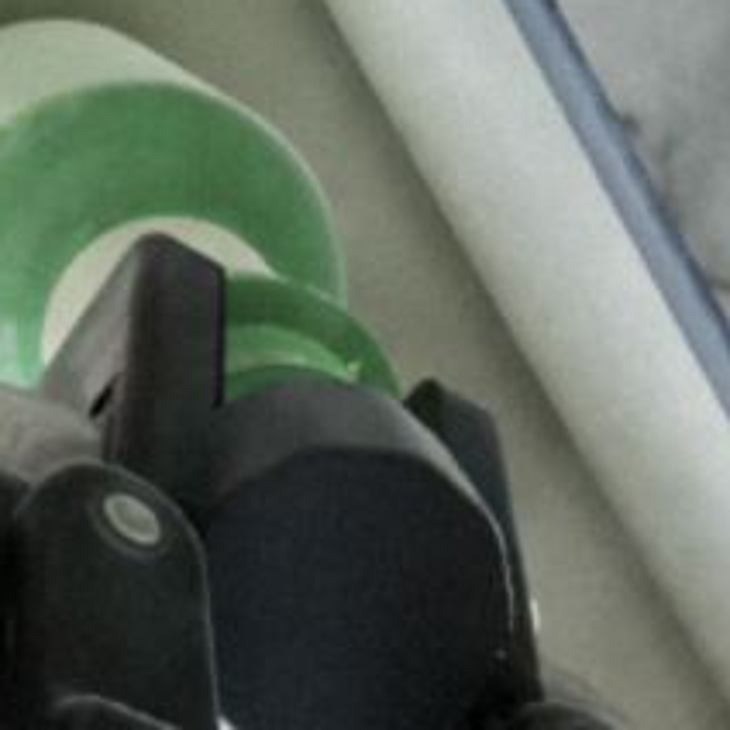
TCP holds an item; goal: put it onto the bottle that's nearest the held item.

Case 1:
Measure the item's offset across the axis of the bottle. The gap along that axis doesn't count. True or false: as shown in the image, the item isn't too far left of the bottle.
False

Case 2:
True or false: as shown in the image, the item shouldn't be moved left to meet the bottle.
True

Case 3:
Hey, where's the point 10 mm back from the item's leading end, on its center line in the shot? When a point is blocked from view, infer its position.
(330, 584)

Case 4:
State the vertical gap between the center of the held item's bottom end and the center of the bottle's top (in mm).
14.6 mm

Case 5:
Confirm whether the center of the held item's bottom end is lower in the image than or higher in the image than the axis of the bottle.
higher

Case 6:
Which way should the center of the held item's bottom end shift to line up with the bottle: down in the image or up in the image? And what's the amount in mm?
down, 1.5 mm

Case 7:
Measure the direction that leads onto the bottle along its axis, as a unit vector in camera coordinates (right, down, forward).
[-0.15, -0.09, 0.98]

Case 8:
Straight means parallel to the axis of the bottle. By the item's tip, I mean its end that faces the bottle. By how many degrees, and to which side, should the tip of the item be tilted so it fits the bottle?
3° to the left

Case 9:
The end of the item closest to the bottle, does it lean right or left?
It leans right.

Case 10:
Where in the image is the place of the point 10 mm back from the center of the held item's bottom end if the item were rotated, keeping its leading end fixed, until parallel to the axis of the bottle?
(337, 570)

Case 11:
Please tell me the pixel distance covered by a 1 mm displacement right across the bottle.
12.8

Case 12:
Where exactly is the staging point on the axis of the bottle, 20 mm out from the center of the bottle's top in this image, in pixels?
(336, 570)

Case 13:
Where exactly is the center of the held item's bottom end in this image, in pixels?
(306, 528)

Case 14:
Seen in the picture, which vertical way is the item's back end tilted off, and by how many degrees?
Down, 5°

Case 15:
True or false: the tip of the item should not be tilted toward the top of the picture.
True

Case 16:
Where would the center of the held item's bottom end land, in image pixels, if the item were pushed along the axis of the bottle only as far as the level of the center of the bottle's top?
(267, 474)

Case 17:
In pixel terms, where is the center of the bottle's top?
(279, 493)
